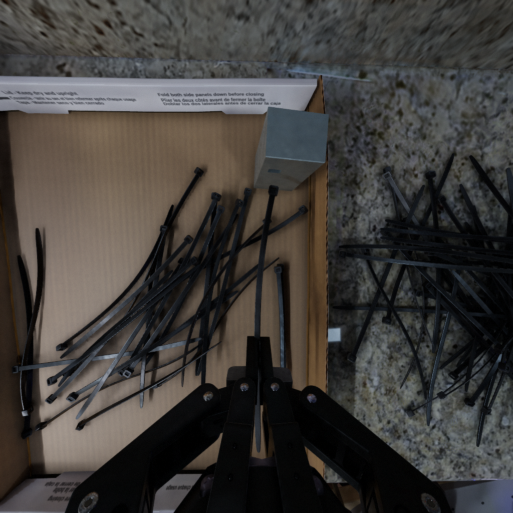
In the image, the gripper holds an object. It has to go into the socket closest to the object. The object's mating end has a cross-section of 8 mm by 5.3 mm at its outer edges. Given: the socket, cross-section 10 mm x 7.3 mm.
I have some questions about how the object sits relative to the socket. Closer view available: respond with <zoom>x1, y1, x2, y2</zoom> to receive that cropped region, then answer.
<zoom>210, 120, 310, 220</zoom>
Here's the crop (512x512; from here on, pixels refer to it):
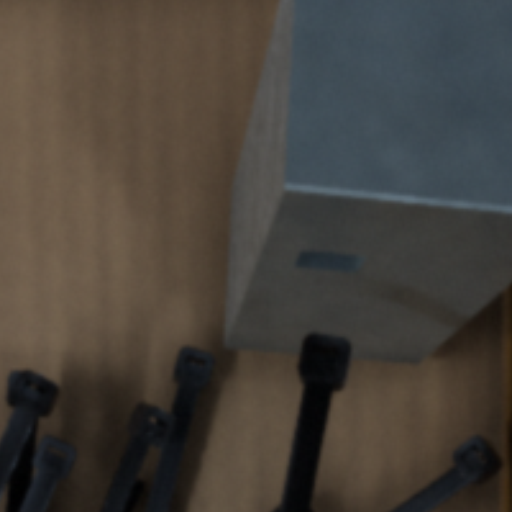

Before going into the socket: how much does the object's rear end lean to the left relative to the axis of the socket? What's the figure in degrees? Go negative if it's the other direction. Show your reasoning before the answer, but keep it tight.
Leading end at (327, 337)
20 mm back along its center line: (320, 465)
If it were straight, that would be at (320, 469)
The difference has a component of 0.5 px to the right
At about 6.51 px/mm, that's 0.5 / 6.51 = 0.1 mm
Its rear end leans asin(0.1 / 20) = 0° that way
Answer: 0

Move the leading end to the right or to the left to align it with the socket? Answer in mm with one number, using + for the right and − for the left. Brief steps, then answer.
Leading end at (327, 337), socket at (329, 261)
Gap along the axis ≈ 11.3 mm
Pushed straight in, it lands at (331, 261)
Its miss has a component of 1.9 px to the right
Scale that way ≈ 6.54 px/mm
Offset = 1.9 / 6.54 = 0.3 mm
Answer: -0.3
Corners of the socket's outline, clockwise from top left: (301, 250), (367, 256), (356, 272), (293, 266)
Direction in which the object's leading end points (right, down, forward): [0.06, -1.00, 0.05]
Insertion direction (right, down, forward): [0.05, -1.00, -0.07]
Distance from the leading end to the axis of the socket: 0.3 mm
